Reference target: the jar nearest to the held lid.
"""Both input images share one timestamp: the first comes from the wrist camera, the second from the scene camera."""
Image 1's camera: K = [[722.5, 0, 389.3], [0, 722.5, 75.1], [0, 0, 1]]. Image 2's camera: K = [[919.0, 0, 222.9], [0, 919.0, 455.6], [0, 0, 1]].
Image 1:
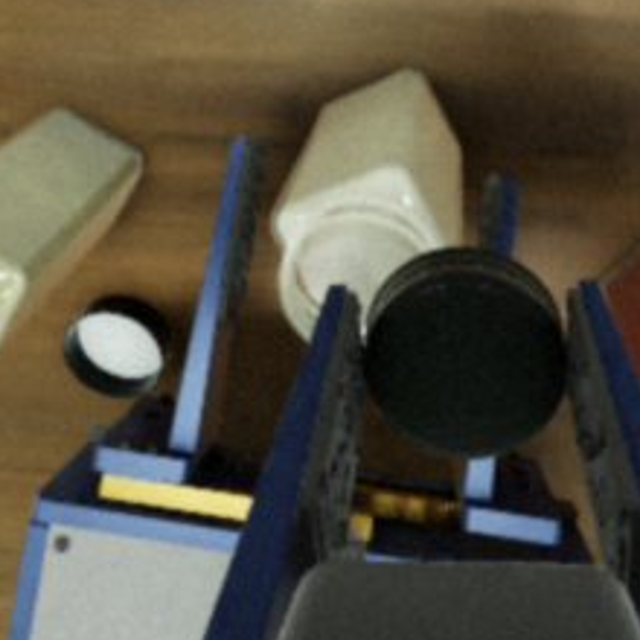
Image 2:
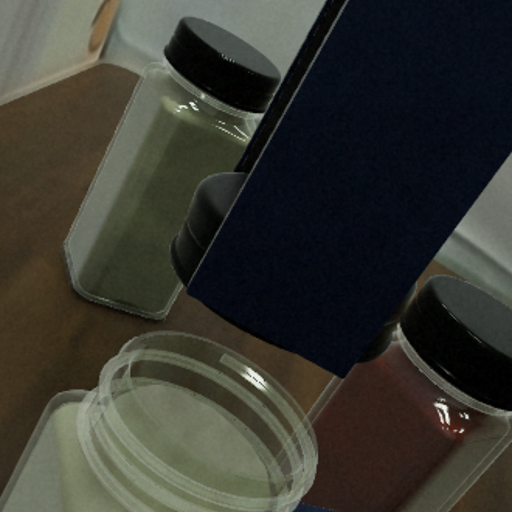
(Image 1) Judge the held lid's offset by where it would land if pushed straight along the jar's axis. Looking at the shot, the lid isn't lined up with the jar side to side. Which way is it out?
Right
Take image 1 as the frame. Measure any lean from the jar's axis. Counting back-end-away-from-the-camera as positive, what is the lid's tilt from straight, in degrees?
-7 degrees
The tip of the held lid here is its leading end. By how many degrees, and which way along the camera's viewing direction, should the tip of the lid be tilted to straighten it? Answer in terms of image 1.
7° toward the camera
